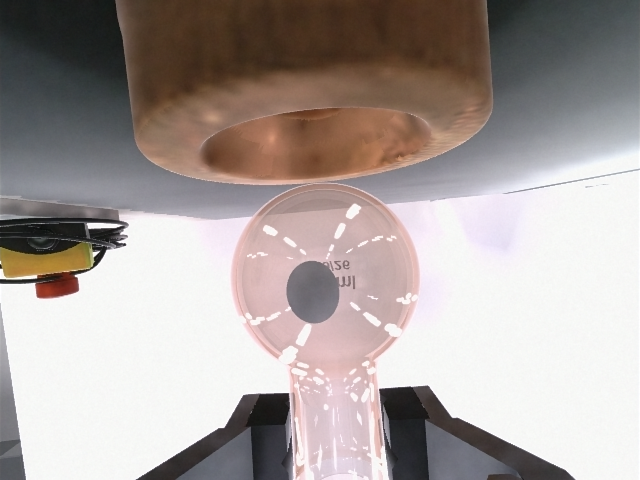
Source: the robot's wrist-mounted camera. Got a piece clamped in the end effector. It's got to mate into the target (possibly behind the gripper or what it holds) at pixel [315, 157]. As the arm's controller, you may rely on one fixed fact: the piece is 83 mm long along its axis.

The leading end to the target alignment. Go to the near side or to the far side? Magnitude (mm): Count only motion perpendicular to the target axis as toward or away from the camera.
Near side, 7.7 mm

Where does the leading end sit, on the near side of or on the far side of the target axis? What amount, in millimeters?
Far side, 7.7 mm

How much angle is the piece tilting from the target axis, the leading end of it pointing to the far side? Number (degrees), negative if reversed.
+9.8

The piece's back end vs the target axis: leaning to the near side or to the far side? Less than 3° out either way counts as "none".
Near side

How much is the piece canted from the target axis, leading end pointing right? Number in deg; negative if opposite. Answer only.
+0.7
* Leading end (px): (317, 187)
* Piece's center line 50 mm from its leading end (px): (332, 367)
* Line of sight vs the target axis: 75.6°
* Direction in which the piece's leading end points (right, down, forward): [-0.08, -0.99, 0.13]
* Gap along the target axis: 6.7 mm
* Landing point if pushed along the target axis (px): (315, 164)
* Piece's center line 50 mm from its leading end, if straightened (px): (333, 355)
